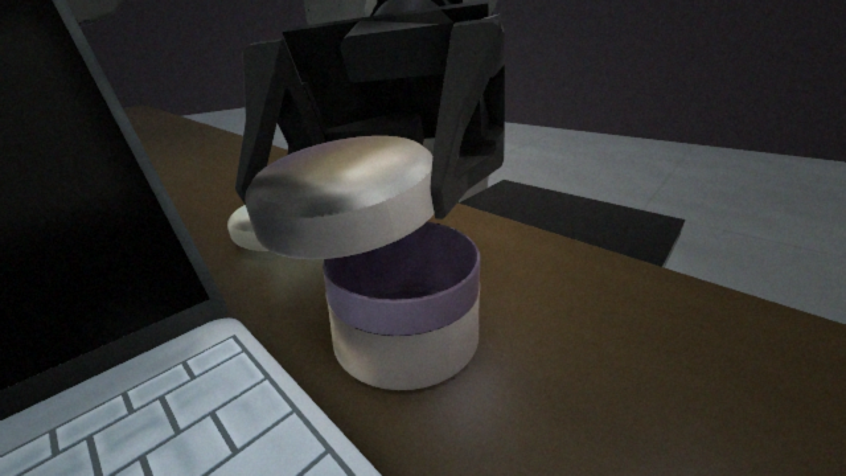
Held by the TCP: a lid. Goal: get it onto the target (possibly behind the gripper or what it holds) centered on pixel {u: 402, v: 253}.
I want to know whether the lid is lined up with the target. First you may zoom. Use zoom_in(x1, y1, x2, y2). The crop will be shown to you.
zoom_in(130, 0, 550, 420)
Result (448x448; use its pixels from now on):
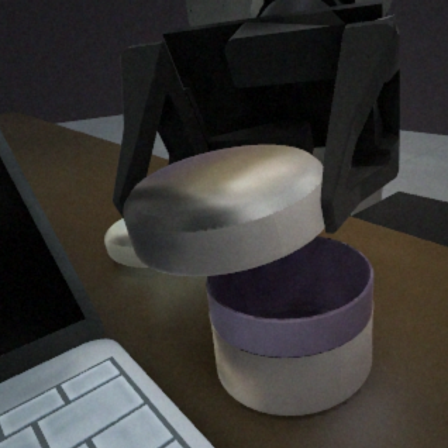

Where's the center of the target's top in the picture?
[290, 269]

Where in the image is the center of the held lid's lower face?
[236, 221]

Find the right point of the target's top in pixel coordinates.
[371, 261]

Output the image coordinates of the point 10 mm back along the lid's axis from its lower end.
[229, 196]

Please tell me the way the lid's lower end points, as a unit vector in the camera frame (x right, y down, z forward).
[0.12, 0.83, 0.54]

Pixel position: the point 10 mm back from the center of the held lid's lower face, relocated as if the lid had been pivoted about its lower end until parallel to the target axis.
[233, 195]

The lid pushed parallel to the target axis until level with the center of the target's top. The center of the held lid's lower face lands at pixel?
[242, 266]

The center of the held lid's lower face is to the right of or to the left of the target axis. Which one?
Left

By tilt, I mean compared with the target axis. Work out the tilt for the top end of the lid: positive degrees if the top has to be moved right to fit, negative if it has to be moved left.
+7°

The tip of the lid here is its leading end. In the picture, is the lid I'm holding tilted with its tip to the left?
No

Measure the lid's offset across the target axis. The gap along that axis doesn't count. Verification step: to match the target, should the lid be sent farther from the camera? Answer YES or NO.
NO

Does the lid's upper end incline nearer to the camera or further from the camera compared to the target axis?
Nearer
